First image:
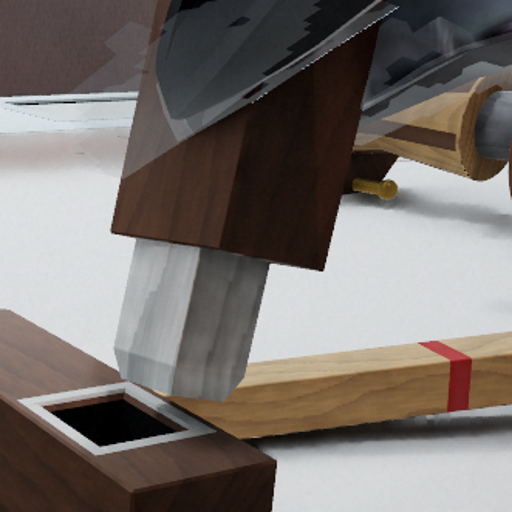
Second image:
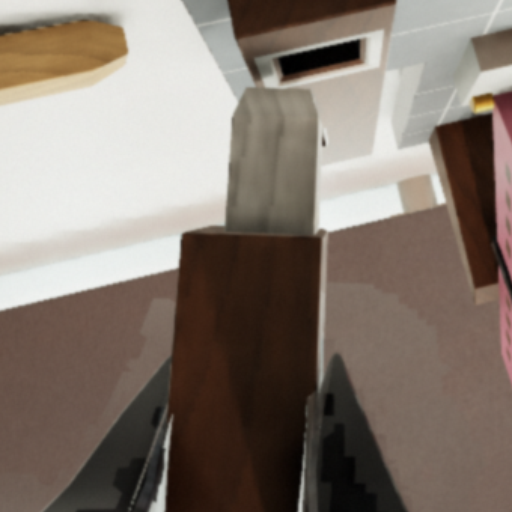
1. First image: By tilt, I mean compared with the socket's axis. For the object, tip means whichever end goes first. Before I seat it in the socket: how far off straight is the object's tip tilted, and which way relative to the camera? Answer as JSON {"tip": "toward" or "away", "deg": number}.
{"tip": "toward", "deg": 14}
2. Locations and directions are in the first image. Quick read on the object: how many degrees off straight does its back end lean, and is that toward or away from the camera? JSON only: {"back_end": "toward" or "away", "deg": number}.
{"back_end": "away", "deg": 14}
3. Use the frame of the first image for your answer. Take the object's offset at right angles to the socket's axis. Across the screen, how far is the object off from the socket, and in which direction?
6.3 mm to the right
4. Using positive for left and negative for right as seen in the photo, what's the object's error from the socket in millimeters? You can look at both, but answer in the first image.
-6.3 mm
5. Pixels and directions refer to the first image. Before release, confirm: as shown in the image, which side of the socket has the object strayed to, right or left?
Right
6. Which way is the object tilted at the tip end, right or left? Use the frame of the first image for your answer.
Left
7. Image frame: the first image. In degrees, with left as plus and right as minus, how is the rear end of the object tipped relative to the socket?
-8°
